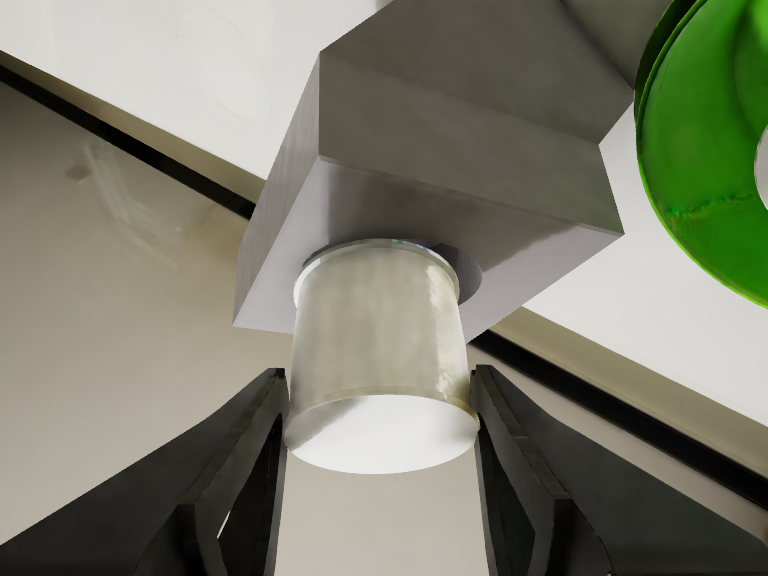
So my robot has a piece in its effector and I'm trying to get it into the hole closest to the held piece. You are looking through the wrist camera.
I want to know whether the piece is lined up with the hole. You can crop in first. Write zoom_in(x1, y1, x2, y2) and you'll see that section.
zoom_in(210, 160, 560, 510)
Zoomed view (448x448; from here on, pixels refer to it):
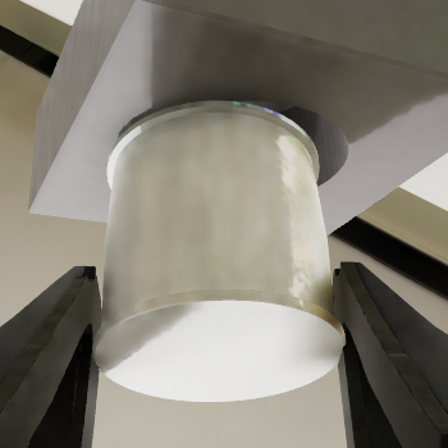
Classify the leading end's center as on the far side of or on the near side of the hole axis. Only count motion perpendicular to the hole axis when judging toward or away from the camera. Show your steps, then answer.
Leading end at [213, 170], hole at [237, 161]
Gap along the axis ≈ 4.4 mm
Pushed straight in, it lands at [212, 154]
Its miss has a component of 8.8 px to the near side
Scale that way ≈ 2.0 px/mm
Offset = 8.8 / 2.0 = 4.4 mm
Answer: Near side
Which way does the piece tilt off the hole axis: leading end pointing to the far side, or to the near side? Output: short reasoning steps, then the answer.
If it were straight, the piece would be seen about 63° from end-on
It's seen about 53° from end-on
Its back end leans 63 - 53 = 10° to the near side, so its leading end points to the far side
Answer: Far side
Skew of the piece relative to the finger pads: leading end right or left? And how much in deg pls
Left, 1°
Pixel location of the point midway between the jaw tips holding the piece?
[217, 285]
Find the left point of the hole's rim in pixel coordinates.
[127, 167]
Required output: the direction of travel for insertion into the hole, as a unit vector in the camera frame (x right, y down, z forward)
[-0.05, -0.88, 0.47]
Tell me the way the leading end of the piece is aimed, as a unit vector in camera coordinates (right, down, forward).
[-0.03, -0.79, 0.62]
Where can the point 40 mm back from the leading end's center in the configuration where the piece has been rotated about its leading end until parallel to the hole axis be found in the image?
[221, 343]
